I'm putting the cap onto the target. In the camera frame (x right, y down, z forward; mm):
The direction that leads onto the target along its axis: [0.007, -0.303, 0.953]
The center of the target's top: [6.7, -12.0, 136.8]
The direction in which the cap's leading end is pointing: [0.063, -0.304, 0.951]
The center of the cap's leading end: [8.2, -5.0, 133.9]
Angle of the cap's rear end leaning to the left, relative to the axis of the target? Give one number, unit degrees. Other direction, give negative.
3.2
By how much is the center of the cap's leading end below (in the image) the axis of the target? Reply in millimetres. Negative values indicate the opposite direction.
6
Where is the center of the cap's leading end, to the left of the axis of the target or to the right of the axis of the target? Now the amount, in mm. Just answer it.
Right, 2 mm
